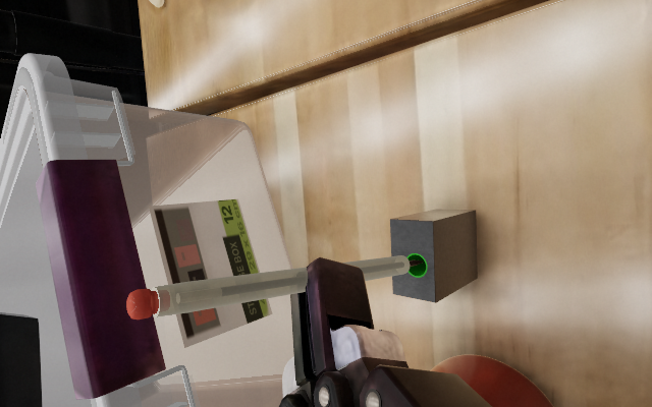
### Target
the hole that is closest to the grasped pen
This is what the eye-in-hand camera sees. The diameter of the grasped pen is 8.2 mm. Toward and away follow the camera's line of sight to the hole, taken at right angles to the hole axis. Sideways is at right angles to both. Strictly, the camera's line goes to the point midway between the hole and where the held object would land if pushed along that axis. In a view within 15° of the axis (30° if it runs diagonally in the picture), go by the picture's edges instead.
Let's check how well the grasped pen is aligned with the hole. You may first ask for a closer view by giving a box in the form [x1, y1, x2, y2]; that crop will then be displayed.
[360, 190, 470, 300]
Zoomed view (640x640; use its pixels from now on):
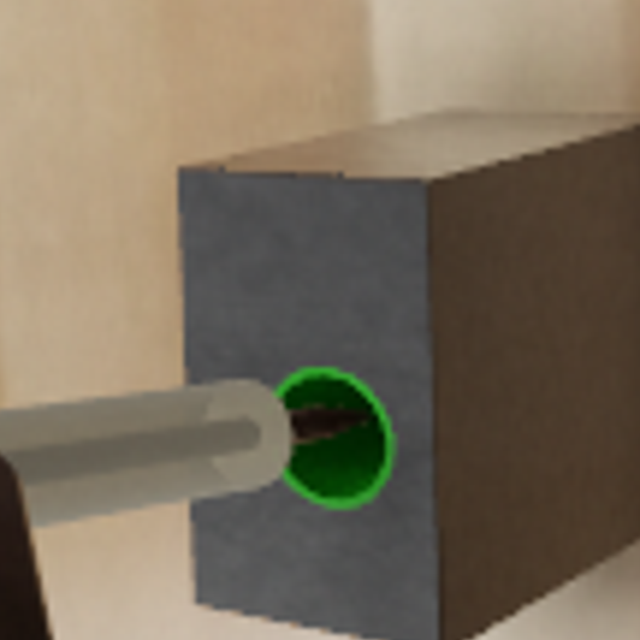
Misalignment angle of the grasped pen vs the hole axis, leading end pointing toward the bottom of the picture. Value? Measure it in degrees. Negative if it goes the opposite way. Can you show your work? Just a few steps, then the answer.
Leading end at (367, 415)
30 mm back along its center line: (128, 451)
If it were straight, that would be at (157, 500)
The difference has a component of 56.8 px toward the top of the picture
At about 14.45 px/mm, that's 56.8 / 14.45 = 3.9 mm
Its tail end leans asin(3.9 / 30) = 7° that way, so its leading end points toward the bottom of the picture
Final answer: 7
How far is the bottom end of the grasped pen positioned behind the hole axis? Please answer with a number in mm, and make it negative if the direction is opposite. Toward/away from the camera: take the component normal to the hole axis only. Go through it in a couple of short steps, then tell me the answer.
Leading end at (367, 415), hole at (328, 437)
Gap along the axis ≈ 0.6 mm
Pushed straight in, it lands at (370, 414)
Its miss has a component of 47.8 px toward the viewer
Scale that way ≈ 10.58 px/mm
Offset = 47.8 / 10.58 = 4.5 mm
Final answer: -4.5
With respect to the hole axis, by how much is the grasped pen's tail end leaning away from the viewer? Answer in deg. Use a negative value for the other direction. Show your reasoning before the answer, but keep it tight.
If it were straight, the grasped pen would be seen about 32° from end-on
It's seen about 34° from end-on
Its tail end leans 34 - 32 = 2° away from the viewer, so its leading end points toward the viewer
Final answer: 2
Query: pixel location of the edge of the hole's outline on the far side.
(279, 457)
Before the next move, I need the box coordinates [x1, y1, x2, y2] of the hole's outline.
[273, 374, 386, 500]
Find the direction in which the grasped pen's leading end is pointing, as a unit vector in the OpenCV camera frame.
[0.74, 0.02, 0.68]
